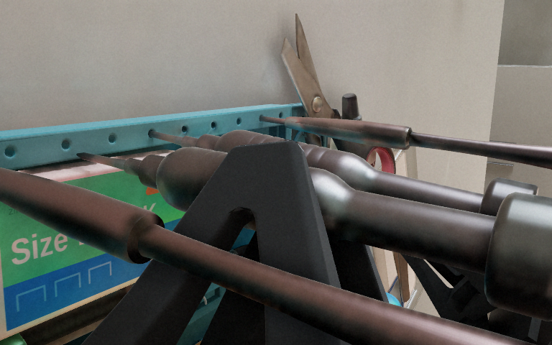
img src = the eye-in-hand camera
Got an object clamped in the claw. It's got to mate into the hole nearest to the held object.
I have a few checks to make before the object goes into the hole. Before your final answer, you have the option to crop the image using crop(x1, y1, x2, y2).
crop(50, 110, 180, 240)
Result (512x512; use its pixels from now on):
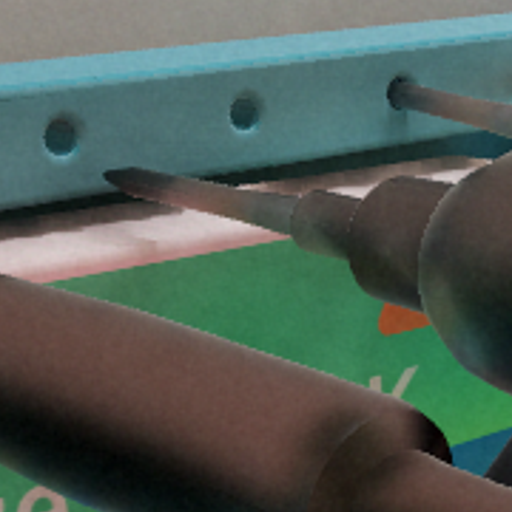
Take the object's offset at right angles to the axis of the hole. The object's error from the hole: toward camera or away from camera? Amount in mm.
Away from camera, 2.9 mm.
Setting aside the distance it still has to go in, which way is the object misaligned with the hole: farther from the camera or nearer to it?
Farther
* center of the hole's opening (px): (63, 137)
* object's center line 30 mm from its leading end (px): (419, 243)
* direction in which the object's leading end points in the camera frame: [-0.83, -0.16, 0.53]
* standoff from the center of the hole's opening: 1.3 mm
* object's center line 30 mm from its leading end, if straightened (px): (422, 232)
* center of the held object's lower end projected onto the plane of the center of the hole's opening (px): (95, 173)
